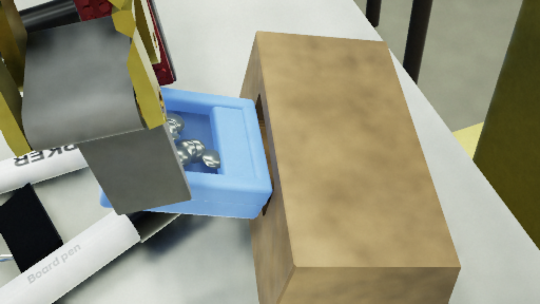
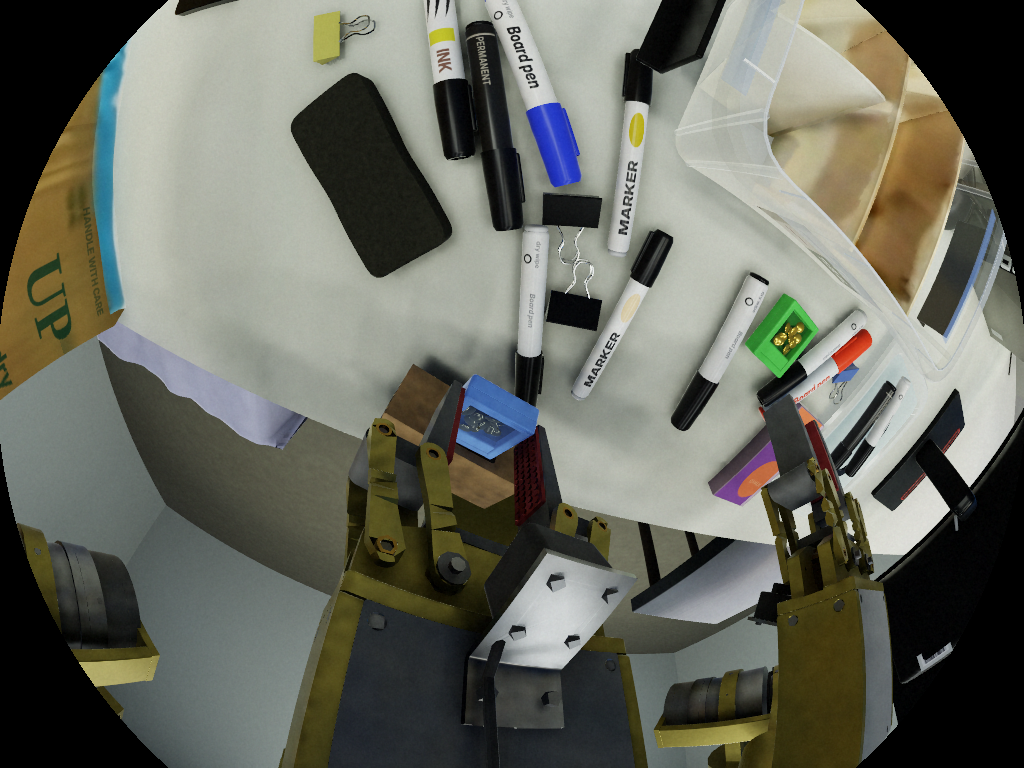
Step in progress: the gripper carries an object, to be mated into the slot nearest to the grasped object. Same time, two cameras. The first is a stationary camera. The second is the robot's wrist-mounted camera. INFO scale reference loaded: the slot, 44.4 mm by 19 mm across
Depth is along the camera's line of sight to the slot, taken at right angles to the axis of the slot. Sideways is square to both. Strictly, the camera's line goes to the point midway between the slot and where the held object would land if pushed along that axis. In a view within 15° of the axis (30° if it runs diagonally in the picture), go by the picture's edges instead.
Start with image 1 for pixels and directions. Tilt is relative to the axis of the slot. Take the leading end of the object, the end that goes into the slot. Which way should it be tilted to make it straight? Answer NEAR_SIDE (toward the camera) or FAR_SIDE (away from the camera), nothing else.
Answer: NEAR_SIDE
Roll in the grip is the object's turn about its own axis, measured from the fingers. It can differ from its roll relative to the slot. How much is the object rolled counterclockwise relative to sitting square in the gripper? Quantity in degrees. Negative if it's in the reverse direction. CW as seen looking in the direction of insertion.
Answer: -1
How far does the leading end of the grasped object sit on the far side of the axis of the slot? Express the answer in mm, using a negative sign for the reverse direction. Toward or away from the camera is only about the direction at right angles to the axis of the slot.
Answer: -4
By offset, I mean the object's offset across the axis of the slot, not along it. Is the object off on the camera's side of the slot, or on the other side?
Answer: the camera's side
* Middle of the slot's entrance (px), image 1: (261, 153)
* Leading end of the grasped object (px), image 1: (256, 158)
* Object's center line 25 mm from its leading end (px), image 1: (187, 150)
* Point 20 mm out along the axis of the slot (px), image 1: (206, 150)
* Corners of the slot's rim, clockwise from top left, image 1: (259, 90), (275, 187), (263, 219), (249, 124)
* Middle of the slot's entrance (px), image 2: (469, 437)
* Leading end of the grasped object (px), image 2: (465, 435)
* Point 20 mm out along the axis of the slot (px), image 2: (484, 424)
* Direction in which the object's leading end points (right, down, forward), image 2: [-0.49, 0.43, 0.76]
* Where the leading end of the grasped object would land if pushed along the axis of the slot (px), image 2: (464, 436)
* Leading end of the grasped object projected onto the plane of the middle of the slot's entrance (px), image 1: (263, 158)
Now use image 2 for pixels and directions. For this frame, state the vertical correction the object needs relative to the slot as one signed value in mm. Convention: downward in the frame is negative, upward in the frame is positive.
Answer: -3 mm
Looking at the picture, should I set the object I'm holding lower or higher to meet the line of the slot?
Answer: lower
